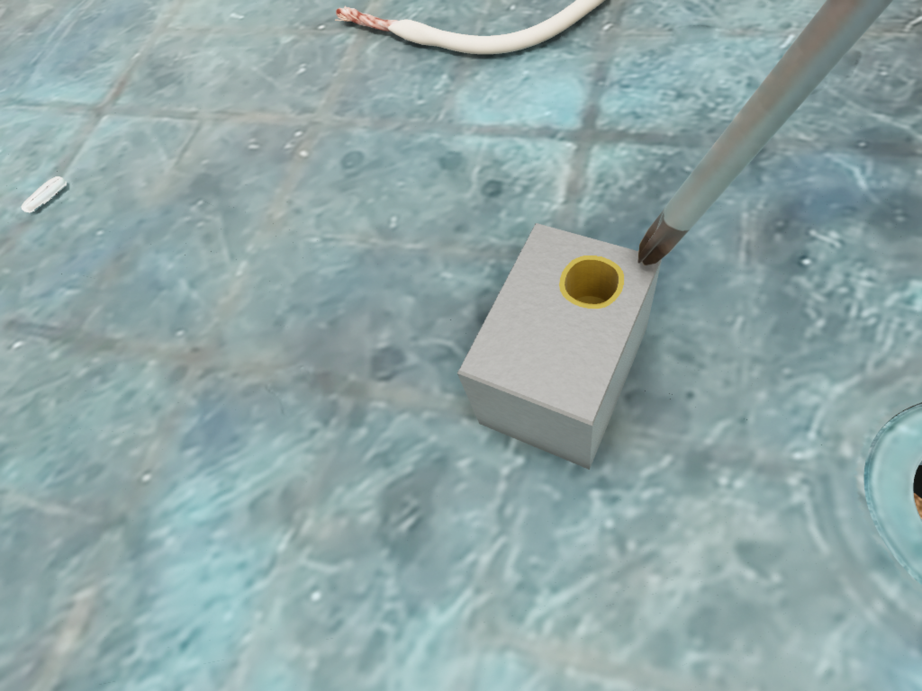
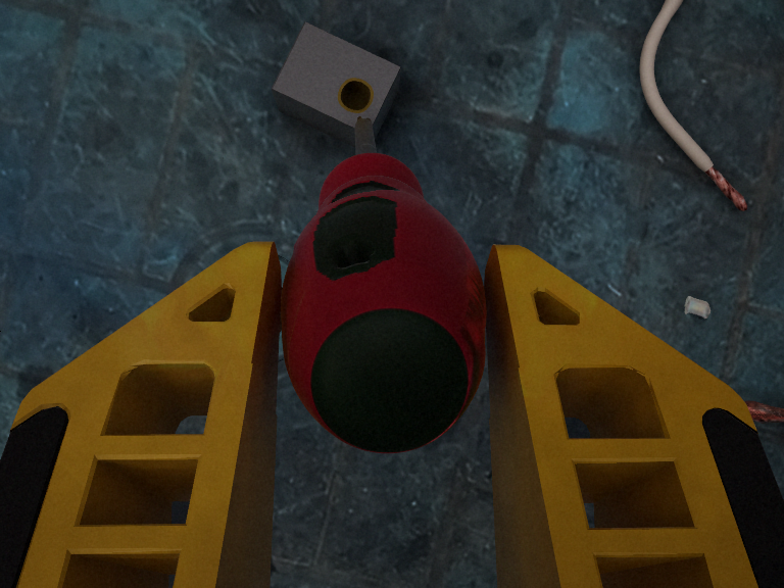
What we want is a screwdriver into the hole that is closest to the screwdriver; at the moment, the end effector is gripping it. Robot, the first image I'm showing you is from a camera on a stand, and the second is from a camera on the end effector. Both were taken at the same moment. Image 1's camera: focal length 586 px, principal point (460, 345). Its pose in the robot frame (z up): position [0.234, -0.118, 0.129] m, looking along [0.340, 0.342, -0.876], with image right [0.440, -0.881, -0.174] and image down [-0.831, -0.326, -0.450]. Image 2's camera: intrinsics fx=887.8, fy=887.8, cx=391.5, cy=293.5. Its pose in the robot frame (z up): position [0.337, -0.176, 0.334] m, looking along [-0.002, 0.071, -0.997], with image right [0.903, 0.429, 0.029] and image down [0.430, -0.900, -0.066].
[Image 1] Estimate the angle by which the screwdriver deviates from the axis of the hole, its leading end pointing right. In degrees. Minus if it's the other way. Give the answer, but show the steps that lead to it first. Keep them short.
Leading end at (641, 261)
30 mm back along its center line: (739, 144)
If it were straight, that would be at (661, 144)
The difference has a component of 80.5 px right
At about 7.16 px/mm, that's 80.5 / 7.16 = 11.2 mm
Its top leans asin(11.2 / 30) = 22° that way, so its leading end points left
=> -22

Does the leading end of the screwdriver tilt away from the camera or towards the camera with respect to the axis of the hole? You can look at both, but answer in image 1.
Towards

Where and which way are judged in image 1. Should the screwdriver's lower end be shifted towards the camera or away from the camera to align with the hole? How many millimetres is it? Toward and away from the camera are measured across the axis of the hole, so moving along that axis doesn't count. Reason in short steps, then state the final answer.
Image 1: leading end at (641, 261), hole at (591, 281)
Image 2: leading end at (362, 121), hole at (355, 95)
Let g be the gap along the axis, d the offset away from image 1's camera, and s the offset to the right in image 1
s ≈ 9.0 mm
In image 1 it looks 4.0 mm out along the axis: 0.54 g + 0.84 d - 0.06 s = 4.0
In image 2 it looks 2.1 mm across the axis (right is positive): 0.97 d - 0.23 s = 2.1
Solving: g = 1.7 mm, d = 4.3 mm
=> Towards, 4.3 mm
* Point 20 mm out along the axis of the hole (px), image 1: (594, 215)
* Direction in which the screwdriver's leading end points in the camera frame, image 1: [-0.22, 0.46, 0.86]
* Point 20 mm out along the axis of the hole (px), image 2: (354, 77)
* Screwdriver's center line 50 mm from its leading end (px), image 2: (365, 145)
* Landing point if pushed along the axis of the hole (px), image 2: (362, 122)
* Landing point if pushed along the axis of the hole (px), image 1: (640, 266)

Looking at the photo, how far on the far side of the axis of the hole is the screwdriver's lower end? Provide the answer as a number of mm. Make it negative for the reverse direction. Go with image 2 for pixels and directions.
-9.7

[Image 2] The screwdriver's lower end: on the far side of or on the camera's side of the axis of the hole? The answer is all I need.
Camera's side
